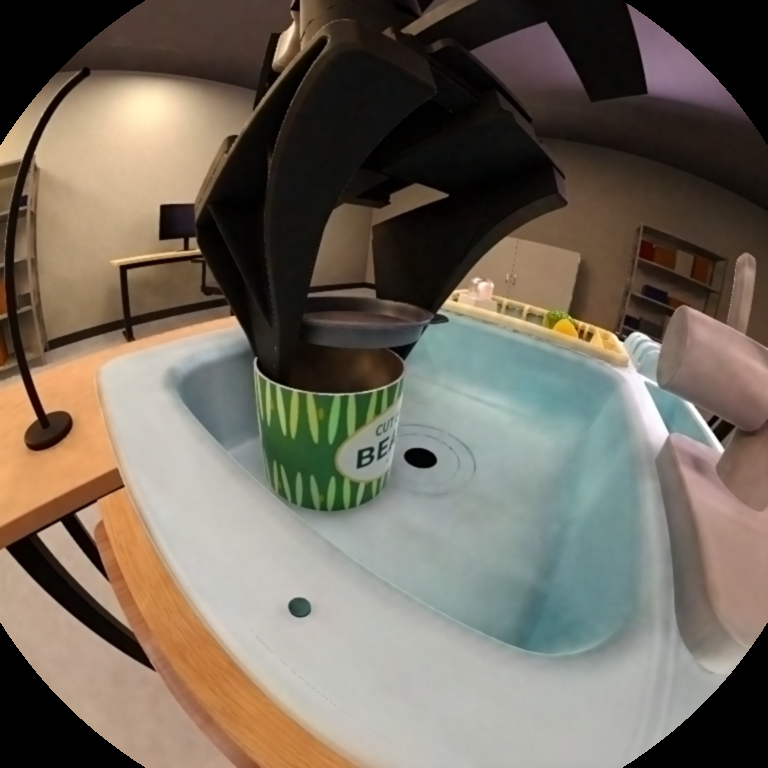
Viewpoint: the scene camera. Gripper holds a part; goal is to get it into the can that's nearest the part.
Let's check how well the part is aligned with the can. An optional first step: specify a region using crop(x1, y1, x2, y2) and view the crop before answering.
crop(230, 170, 580, 520)
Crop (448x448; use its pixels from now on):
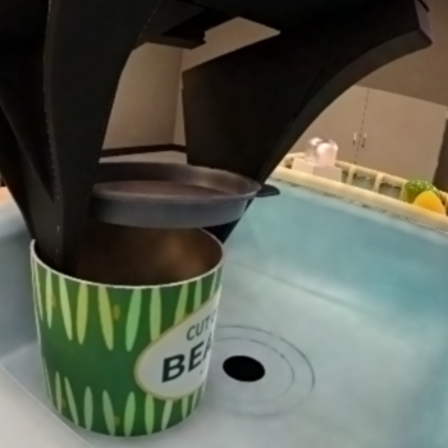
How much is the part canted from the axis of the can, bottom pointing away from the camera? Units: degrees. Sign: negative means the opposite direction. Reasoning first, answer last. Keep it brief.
If it were straight, the part would be seen about 74° from end-on
It's seen about 77° from end-on
Its upper end leans 77 - 74 = 3° away from the camera, so its bottom points toward the camera
Answer: -3
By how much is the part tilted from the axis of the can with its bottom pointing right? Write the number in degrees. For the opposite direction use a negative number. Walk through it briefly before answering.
Bottom at (156, 202)
10 mm back along its center line: (158, 172)
If it were straight, that would be at (159, 173)
The difference has a component of 0.7 px left
At about 3.11 px/mm, that's 0.7 / 3.11 = 0.2 mm
Its upper end leans asin(0.2 / 10) = 1° that way, so its bottom points right
Answer: 1
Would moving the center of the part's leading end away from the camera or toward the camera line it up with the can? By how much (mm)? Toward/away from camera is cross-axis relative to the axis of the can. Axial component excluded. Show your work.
Bottom at (156, 202), can at (128, 242)
Gap along the axis ≈ 10.7 mm
Pushed straight in, it lands at (154, 233)
Its miss has a component of 10.2 px away from the camera
Scale that way ≈ 1.1 px/mm
Offset = 10.2 / 1.1 = 9.3 mm
Answer: toward, 9.3 mm
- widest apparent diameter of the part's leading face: 176 px
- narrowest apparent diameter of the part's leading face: 42 px
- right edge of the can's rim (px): (221, 247)
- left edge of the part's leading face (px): (70, 200)
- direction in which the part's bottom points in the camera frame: [-0.08, 0.92, 0.39]
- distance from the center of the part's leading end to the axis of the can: 12.5 mm
